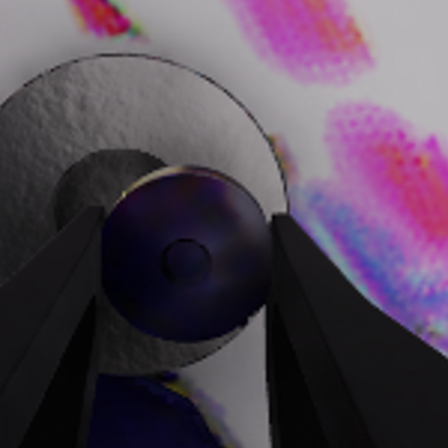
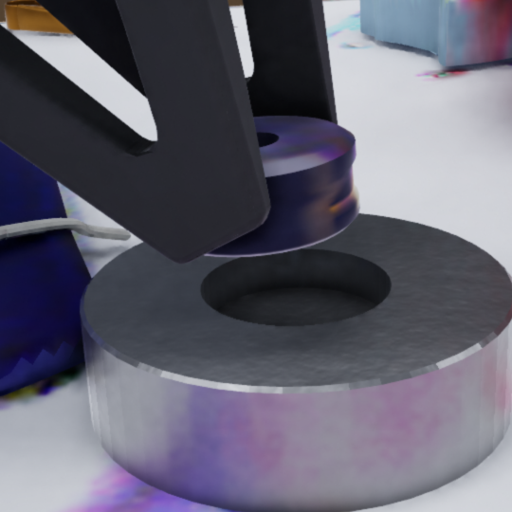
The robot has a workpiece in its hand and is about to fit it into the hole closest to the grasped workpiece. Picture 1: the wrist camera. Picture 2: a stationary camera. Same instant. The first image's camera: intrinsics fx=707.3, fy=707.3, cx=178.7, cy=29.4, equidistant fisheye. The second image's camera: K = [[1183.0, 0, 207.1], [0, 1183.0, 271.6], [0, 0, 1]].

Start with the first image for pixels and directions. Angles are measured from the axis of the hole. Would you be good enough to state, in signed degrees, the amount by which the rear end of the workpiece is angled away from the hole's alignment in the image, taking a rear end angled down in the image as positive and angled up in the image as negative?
+3.4°
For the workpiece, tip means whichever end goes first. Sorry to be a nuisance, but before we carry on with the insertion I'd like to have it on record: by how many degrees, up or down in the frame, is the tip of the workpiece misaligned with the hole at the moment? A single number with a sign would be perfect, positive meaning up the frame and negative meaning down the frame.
+3.4°
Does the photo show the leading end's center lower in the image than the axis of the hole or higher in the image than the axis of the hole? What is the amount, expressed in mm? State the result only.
1.1 mm lower
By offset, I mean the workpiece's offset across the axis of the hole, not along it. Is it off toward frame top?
No
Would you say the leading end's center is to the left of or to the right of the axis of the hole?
right
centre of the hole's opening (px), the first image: (120, 221)
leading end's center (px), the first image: (187, 244)
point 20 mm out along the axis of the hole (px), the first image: (107, 242)
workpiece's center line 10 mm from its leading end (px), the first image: (186, 260)
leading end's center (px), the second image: (257, 221)
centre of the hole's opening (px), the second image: (295, 284)
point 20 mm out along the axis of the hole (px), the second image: (291, 156)
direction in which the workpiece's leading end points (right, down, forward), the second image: [0.11, 0.92, 0.36]
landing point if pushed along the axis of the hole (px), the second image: (261, 320)
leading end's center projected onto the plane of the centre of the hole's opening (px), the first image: (188, 228)
